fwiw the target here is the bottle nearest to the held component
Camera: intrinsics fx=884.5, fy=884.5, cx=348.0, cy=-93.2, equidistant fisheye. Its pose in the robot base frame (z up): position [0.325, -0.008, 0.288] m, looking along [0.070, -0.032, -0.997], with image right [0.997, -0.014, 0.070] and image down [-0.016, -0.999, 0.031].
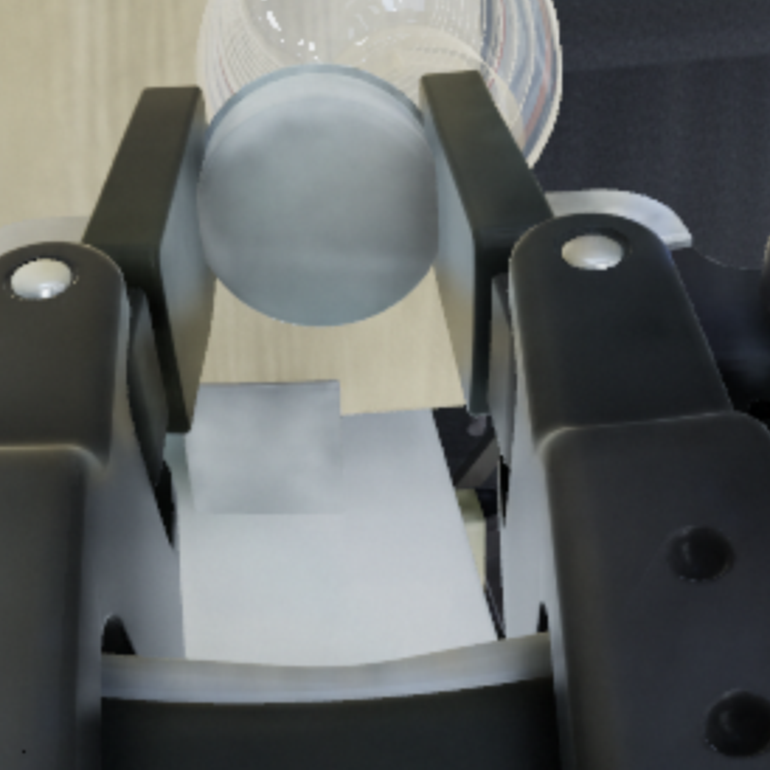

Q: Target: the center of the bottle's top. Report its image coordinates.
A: (423, 149)
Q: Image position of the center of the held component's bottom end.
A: (319, 181)
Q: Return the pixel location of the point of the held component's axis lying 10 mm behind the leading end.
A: (321, 213)
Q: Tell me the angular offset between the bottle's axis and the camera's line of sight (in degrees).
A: 20 deg
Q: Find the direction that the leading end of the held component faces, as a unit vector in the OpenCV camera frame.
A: [-0.05, -0.05, 1.00]
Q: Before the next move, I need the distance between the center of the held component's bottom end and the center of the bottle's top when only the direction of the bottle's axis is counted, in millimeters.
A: 2.5 mm
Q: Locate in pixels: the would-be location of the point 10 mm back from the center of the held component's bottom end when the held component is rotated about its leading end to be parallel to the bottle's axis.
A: (322, 212)
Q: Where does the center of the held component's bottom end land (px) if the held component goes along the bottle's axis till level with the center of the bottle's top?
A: (318, 174)
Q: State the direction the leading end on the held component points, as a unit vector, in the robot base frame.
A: [0.02, 0.02, -1.00]
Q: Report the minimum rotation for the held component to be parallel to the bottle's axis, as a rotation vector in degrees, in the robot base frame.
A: [-1, 1, 0]
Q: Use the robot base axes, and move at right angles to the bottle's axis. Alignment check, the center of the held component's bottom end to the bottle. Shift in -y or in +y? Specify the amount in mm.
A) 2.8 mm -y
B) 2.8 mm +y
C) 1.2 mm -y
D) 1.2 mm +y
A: B
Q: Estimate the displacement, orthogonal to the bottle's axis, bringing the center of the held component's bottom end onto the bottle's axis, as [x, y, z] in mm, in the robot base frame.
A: [12.7, 2.8, 0.0]
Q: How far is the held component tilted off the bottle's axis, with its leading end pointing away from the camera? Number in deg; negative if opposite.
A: -1
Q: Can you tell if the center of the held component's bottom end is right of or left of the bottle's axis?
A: Left
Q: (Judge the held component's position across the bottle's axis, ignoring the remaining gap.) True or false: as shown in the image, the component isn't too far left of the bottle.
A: False
